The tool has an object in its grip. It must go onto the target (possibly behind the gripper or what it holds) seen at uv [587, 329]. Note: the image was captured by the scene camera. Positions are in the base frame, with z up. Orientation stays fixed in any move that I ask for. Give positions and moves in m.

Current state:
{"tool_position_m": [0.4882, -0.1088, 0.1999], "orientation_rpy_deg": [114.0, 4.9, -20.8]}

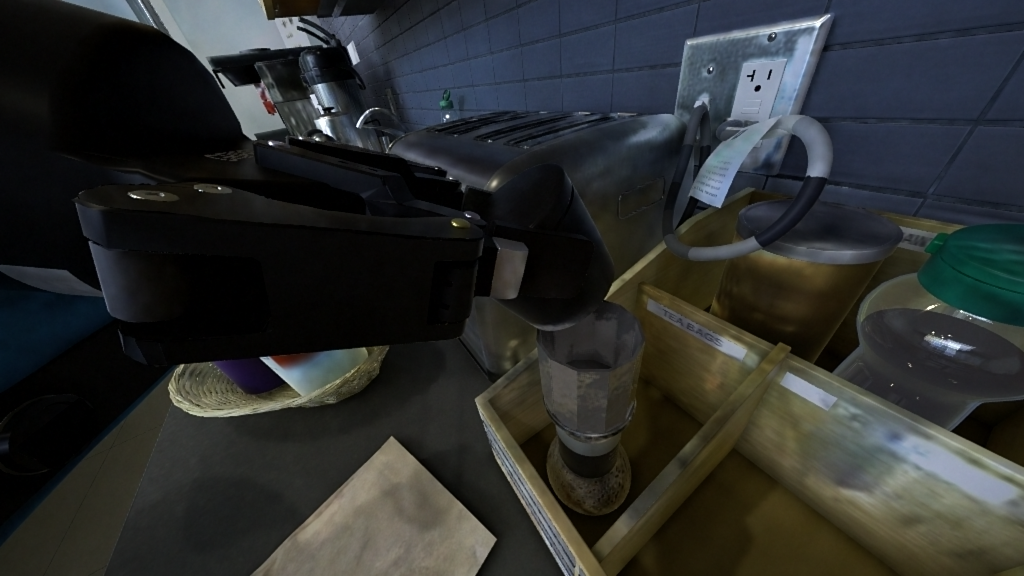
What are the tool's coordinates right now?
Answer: [0.4882, -0.1088, 0.1999]
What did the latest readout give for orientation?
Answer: [114.0, 4.9, -20.8]
